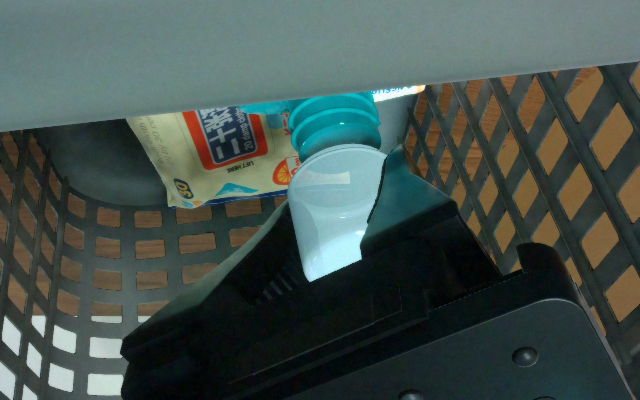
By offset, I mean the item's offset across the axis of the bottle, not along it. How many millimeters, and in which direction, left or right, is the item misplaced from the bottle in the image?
2 mm, left

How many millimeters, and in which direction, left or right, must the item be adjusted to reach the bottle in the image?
2 mm, right

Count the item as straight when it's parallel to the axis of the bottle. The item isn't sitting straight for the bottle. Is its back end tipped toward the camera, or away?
Toward

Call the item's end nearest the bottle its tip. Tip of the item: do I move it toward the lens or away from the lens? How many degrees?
Toward the lens, 5.5°

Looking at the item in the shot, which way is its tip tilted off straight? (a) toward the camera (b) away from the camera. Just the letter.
b
